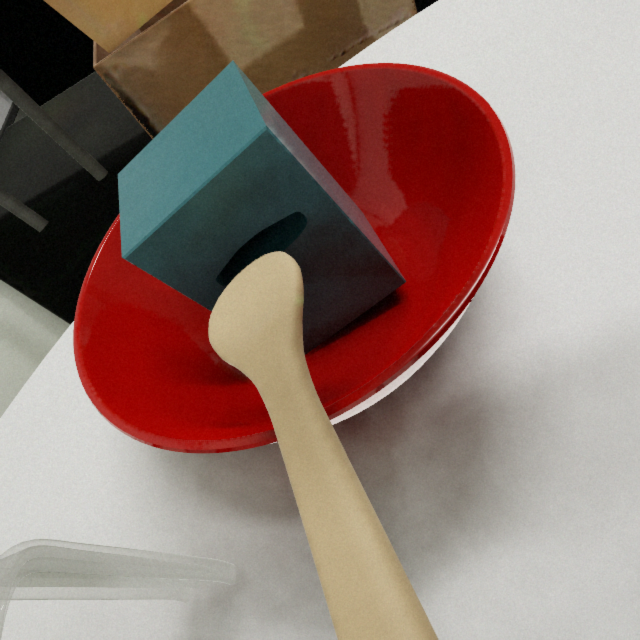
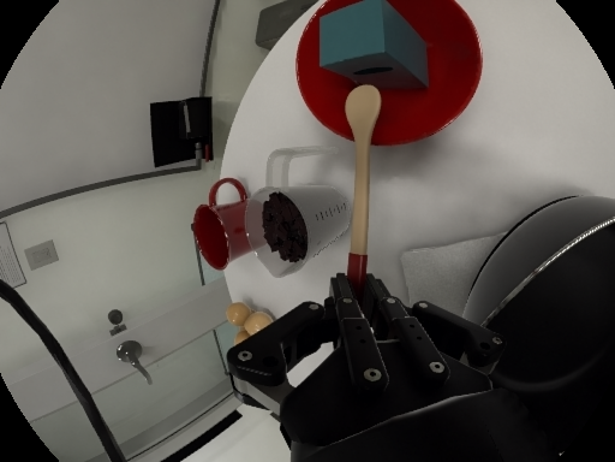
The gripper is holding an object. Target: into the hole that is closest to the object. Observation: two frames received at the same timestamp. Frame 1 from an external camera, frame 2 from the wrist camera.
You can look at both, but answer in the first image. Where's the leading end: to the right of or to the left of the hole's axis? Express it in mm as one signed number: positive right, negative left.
-7.1
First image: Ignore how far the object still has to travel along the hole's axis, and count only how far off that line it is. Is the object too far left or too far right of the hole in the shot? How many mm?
Left, 7.1 mm
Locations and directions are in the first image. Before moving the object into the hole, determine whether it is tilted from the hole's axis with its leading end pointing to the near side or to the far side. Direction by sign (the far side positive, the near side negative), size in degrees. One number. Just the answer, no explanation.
+12
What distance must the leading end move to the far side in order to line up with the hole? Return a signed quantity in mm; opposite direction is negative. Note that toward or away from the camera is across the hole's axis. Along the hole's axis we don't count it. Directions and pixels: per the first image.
+6.1
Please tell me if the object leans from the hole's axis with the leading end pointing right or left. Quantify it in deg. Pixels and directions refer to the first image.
3° left
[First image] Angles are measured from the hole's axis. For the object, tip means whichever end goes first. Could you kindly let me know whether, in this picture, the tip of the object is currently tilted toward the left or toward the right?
The tip is tilted toward the left.
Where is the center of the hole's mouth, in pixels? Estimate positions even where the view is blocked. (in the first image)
x=260, y=250
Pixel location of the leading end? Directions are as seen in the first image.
x=242, y=275
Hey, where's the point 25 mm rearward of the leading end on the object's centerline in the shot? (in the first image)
x=262, y=325
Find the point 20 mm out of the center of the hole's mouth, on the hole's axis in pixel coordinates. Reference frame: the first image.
x=276, y=294
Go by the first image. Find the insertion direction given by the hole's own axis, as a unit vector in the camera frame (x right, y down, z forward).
[-0.30, -0.70, 0.65]
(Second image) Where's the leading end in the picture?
x=362, y=86
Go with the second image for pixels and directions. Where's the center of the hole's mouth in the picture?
x=372, y=70
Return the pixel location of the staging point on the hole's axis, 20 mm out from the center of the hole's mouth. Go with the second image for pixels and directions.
x=372, y=95
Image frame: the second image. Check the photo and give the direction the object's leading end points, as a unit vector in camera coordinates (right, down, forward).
[0.04, -0.99, -0.12]
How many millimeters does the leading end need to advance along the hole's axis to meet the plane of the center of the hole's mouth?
15.1 mm
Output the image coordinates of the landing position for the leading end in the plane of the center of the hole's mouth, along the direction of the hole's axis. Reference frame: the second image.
x=361, y=67
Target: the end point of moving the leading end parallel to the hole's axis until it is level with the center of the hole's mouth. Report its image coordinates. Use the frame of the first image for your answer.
x=232, y=242
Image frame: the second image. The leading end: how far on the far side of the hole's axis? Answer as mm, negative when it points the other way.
-5.5
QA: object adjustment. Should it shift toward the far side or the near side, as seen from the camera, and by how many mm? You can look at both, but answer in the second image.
Far side, 5.5 mm
